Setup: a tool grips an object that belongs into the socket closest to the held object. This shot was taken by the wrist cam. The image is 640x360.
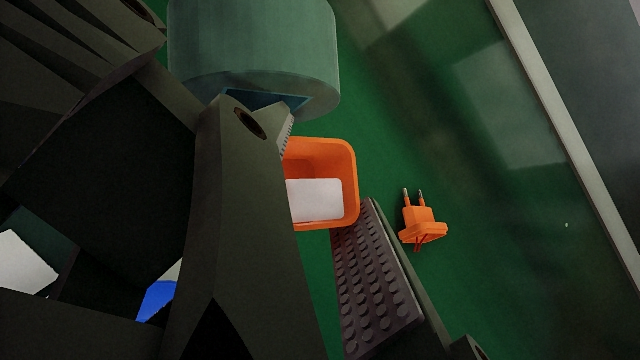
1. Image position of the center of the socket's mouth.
(259, 106)
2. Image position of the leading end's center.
(297, 147)
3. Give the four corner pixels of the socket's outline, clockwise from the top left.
(227, 88), (308, 97), (281, 118), (213, 113)
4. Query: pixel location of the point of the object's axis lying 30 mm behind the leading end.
(303, 221)
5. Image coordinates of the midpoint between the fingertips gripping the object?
(311, 175)
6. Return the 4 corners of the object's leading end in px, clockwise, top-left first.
(252, 154), (281, 135), (347, 139), (309, 156)
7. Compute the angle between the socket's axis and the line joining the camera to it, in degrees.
72 deg
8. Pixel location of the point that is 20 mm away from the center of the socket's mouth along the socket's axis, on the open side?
(261, 150)
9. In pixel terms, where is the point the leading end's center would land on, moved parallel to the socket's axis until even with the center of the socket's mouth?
(294, 94)
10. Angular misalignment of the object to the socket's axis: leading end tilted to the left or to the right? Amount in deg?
left, 1 deg
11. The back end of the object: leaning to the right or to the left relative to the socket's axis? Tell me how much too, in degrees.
right, 1 deg
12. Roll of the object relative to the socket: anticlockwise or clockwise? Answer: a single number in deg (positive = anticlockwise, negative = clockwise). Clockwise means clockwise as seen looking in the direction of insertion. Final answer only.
-3
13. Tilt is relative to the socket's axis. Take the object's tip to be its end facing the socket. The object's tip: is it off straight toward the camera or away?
Away, by 2°.
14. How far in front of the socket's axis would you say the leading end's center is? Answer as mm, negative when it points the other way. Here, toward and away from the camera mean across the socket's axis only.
13.7
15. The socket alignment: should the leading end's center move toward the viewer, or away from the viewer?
away
